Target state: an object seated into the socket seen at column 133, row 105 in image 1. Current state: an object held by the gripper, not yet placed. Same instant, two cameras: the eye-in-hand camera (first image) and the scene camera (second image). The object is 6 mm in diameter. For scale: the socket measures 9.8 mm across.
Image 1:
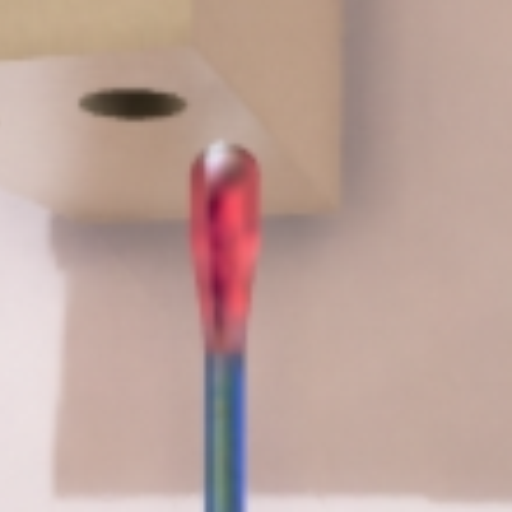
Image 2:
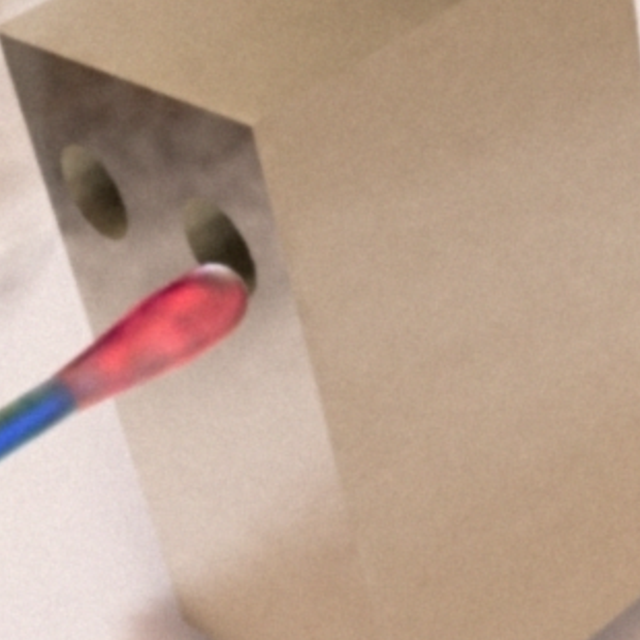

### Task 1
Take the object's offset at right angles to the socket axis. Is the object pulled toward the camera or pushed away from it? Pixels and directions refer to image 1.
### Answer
pulled
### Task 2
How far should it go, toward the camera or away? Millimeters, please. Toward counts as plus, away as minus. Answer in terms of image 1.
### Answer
-4 mm
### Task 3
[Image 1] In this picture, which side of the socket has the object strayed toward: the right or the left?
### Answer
It has strayed toward the right.
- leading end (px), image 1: x=224, y=142
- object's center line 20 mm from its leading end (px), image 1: x=224, y=380
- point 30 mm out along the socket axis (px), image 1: x=131, y=446
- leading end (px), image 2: x=239, y=283
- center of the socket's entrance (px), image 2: x=219, y=248
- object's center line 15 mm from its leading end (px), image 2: x=91, y=377
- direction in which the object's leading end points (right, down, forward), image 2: [0.74, -0.49, 0.47]
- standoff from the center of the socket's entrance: 0.004 m
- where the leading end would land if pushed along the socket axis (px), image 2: x=280, y=258
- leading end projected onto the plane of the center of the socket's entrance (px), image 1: x=225, y=91
